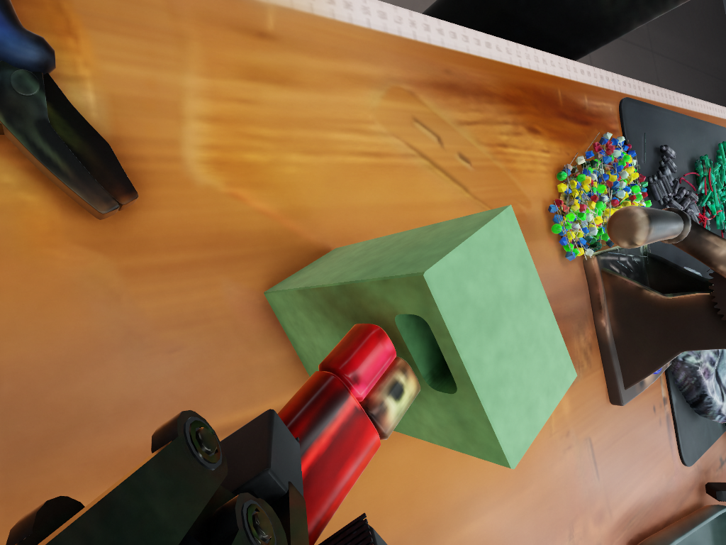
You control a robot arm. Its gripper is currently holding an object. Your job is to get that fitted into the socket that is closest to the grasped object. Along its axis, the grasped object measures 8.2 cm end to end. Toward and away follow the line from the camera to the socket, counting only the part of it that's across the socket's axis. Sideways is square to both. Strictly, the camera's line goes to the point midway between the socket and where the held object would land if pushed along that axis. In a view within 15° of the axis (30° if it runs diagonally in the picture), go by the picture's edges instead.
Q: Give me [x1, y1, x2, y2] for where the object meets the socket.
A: [200, 210, 500, 510]
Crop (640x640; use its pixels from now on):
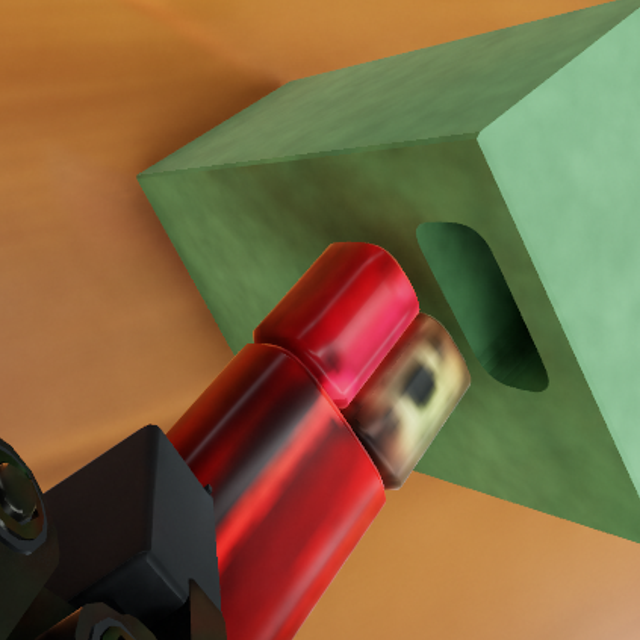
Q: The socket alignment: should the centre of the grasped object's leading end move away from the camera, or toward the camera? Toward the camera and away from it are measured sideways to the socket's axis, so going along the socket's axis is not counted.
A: toward
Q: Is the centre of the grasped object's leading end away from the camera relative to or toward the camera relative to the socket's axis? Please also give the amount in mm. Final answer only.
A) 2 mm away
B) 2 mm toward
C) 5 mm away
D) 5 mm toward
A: A
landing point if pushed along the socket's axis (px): (439, 279)
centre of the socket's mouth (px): (482, 307)
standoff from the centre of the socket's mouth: 5 mm
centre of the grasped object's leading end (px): (408, 307)
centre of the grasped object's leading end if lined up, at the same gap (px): (451, 337)
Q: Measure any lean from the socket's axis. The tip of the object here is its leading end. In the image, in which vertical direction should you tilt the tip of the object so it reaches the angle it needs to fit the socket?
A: Down
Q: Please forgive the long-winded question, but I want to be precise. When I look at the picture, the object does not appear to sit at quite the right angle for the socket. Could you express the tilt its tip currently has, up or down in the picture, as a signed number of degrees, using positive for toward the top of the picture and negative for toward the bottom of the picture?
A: +9°
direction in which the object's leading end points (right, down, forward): [0.57, -0.57, 0.59]
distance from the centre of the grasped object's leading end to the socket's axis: 6 mm
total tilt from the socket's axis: 9°
